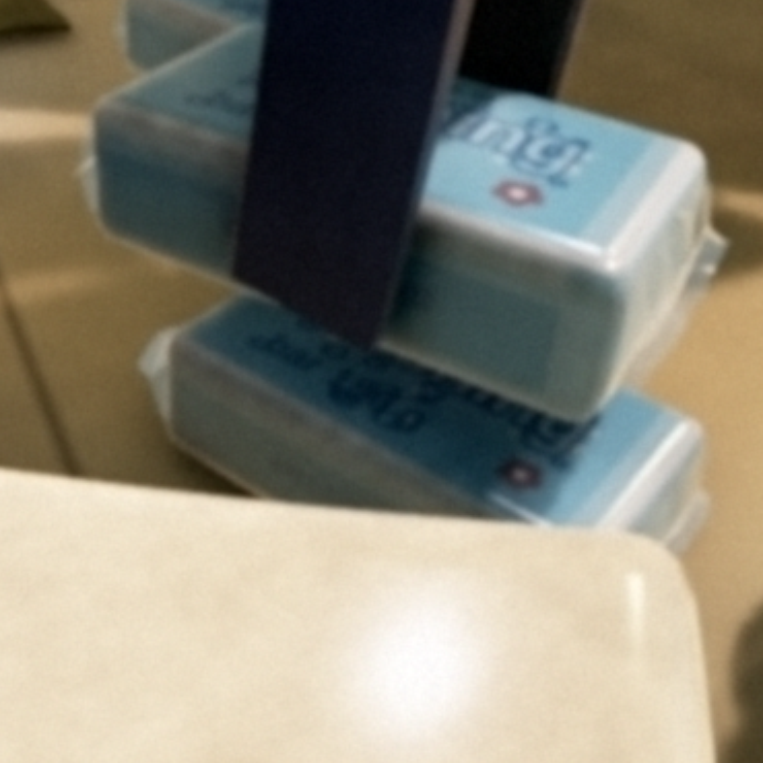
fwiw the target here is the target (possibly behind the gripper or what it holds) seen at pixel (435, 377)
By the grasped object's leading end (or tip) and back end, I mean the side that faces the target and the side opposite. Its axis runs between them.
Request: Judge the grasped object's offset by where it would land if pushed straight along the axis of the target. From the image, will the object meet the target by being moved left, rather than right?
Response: No
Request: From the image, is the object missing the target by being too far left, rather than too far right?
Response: Yes
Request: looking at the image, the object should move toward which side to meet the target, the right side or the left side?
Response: the right side
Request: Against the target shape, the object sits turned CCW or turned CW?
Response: CCW
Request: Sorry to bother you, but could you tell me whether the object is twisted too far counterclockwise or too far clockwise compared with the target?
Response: Counterclockwise
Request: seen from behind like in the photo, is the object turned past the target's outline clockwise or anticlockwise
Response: anticlockwise
